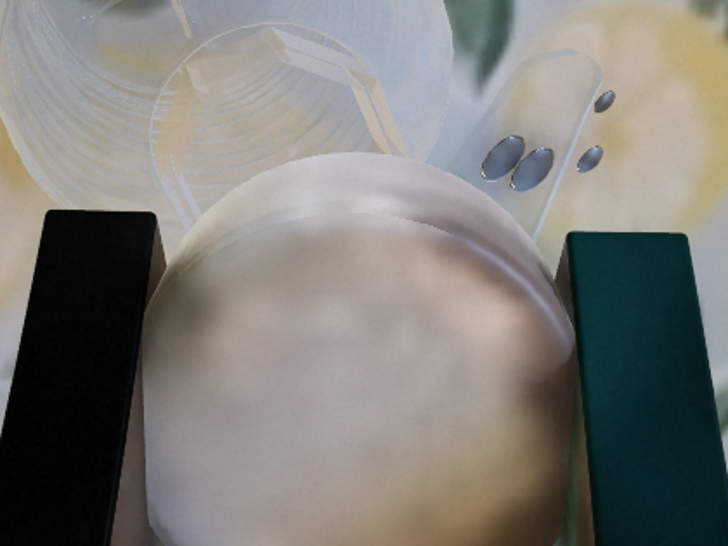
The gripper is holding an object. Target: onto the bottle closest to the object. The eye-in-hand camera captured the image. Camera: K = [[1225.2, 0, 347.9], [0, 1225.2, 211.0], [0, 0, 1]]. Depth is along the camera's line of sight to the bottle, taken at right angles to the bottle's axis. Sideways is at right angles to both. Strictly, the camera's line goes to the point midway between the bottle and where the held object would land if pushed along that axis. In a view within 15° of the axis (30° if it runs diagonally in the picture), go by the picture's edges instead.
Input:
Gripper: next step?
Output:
Tilt the object's rear end 10.9 degrees right and 7.0 degrees away from the camera, pivoting on its leading end. Move the object 2 mm right and 3 mm toward the camera. Then guide it straight on.

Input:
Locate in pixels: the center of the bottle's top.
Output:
(289, 173)

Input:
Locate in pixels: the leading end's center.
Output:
(359, 345)

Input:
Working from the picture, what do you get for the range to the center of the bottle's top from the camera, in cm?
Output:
11.2 cm

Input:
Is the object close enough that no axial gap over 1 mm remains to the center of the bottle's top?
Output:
no

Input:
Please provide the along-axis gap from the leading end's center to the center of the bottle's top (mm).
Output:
31 mm

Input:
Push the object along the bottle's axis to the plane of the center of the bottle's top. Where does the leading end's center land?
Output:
(288, 206)

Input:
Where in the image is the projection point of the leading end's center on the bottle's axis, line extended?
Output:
(361, 302)
